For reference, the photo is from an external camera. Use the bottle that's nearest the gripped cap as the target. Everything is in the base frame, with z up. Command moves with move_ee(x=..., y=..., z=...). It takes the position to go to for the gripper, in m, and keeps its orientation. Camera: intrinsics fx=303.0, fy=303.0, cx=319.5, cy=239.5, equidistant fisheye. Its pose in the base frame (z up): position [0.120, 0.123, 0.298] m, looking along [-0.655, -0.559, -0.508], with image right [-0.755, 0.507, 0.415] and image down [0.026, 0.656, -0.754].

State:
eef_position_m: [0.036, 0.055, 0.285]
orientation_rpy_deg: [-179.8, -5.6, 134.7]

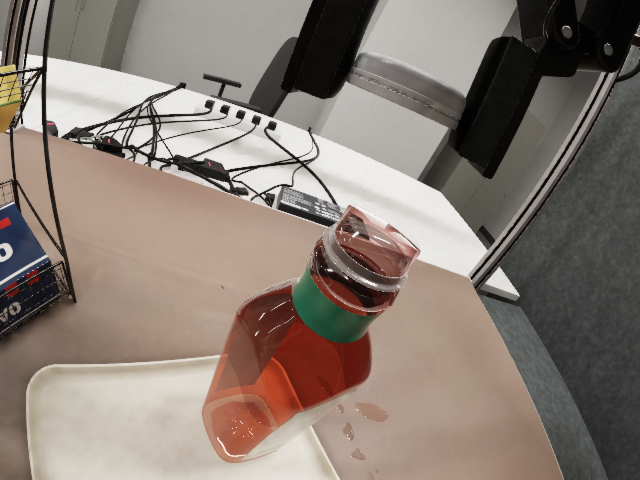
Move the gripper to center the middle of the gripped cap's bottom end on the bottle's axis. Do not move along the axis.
move_ee(x=0.020, y=0.066, z=0.285)
